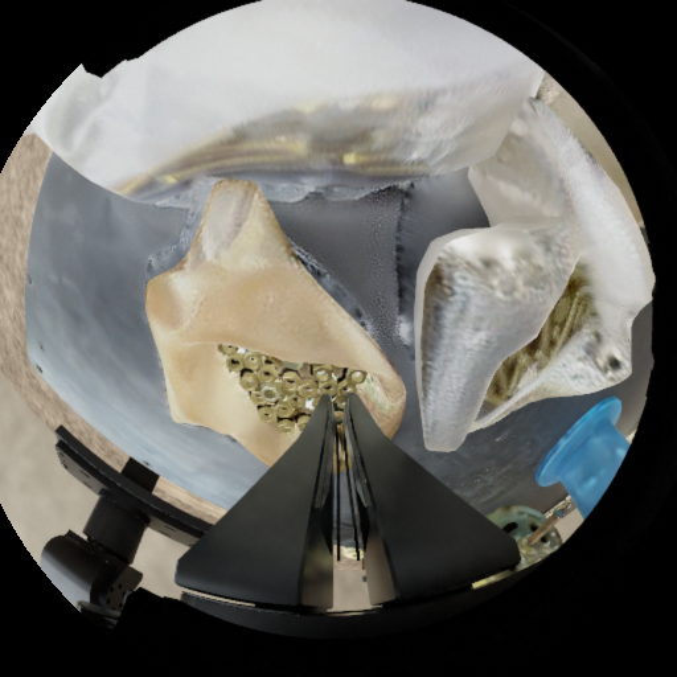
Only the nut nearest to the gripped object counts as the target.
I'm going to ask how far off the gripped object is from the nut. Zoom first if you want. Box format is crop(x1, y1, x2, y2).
crop(270, 320, 410, 460)
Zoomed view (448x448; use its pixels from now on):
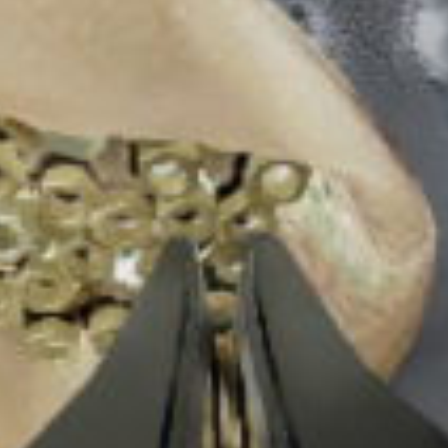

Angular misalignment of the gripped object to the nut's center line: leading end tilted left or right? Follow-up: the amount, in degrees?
1° right

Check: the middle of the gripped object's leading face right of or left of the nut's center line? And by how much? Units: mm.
18.0 mm right

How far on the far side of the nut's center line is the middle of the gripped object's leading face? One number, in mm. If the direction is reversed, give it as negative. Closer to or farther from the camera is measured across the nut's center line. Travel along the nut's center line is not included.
-6.2

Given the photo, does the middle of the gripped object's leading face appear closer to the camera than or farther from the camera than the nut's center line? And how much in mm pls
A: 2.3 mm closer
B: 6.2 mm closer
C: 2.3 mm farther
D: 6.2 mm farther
B

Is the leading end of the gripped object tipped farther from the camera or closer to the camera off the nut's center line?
farther

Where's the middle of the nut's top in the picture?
(85, 263)

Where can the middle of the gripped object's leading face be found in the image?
(218, 292)

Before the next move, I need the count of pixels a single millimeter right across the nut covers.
7.0

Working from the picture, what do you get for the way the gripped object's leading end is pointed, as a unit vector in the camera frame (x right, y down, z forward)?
[-0.03, -0.28, 0.96]

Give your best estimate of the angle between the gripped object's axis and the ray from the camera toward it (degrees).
32

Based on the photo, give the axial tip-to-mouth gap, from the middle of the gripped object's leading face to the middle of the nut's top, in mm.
10.9

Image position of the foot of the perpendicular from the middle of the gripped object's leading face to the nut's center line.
(76, 316)

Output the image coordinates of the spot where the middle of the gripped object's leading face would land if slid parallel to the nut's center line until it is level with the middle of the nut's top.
(216, 239)

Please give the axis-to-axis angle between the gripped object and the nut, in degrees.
10
